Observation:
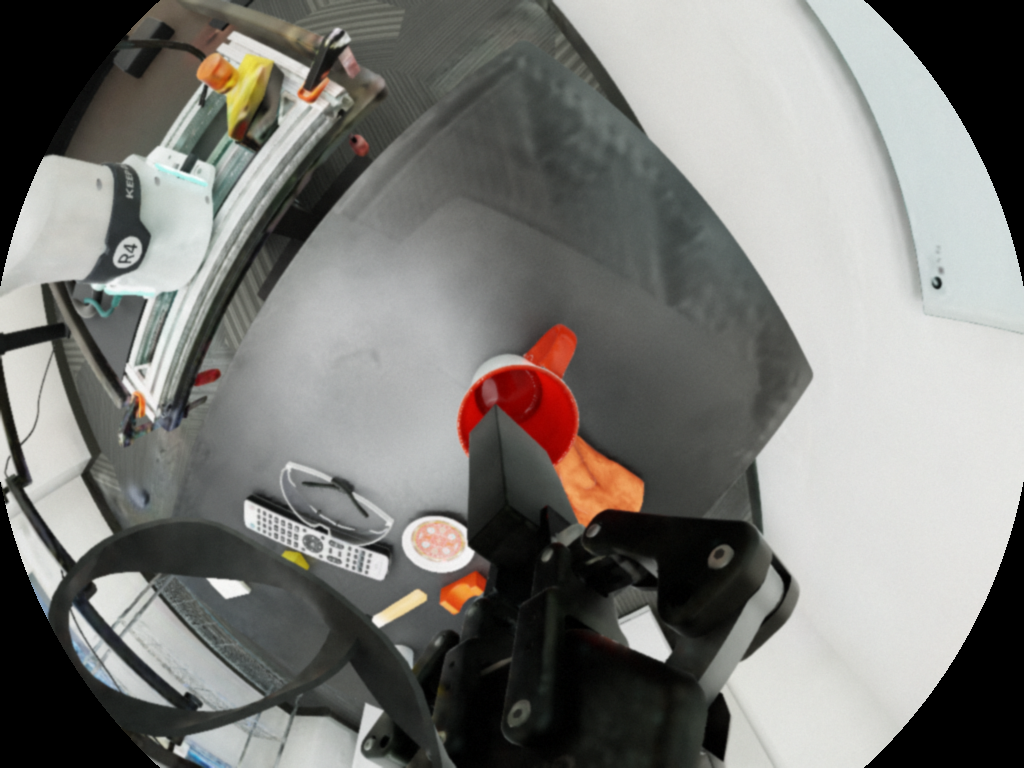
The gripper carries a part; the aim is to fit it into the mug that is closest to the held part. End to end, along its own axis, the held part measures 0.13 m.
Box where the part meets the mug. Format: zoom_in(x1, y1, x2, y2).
zoom_in(370, 310, 640, 580)
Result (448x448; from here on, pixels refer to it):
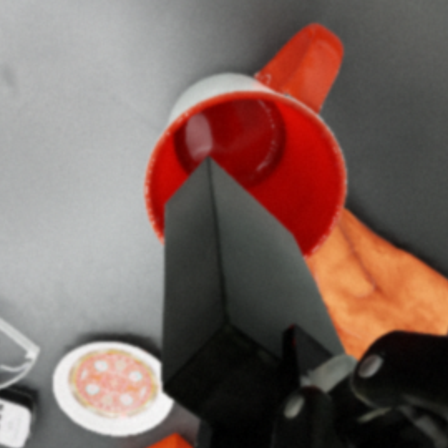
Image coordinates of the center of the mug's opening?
[247, 192]
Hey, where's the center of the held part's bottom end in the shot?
[229, 218]
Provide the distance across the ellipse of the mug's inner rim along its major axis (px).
190 px
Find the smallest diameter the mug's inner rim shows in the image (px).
177 px
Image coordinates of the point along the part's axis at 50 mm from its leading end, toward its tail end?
[241, 270]
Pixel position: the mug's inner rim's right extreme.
[338, 167]
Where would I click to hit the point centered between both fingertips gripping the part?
[274, 382]
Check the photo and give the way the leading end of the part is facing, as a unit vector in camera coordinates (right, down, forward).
[-0.09, -0.22, 0.97]
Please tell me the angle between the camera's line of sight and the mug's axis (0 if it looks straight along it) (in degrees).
20°
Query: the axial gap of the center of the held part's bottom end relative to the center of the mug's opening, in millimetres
3.1 mm
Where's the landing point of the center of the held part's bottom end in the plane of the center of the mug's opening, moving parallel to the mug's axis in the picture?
[229, 215]
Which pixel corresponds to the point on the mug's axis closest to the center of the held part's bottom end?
[247, 194]
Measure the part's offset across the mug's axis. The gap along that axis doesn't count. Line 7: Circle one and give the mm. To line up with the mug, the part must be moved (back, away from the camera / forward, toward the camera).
Forward, toward the camera, 8.5 mm
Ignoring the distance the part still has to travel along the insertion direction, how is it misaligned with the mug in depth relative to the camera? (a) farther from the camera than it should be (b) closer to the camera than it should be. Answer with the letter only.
a
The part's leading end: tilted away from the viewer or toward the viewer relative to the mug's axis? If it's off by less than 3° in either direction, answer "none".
none
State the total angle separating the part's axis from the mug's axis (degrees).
0°
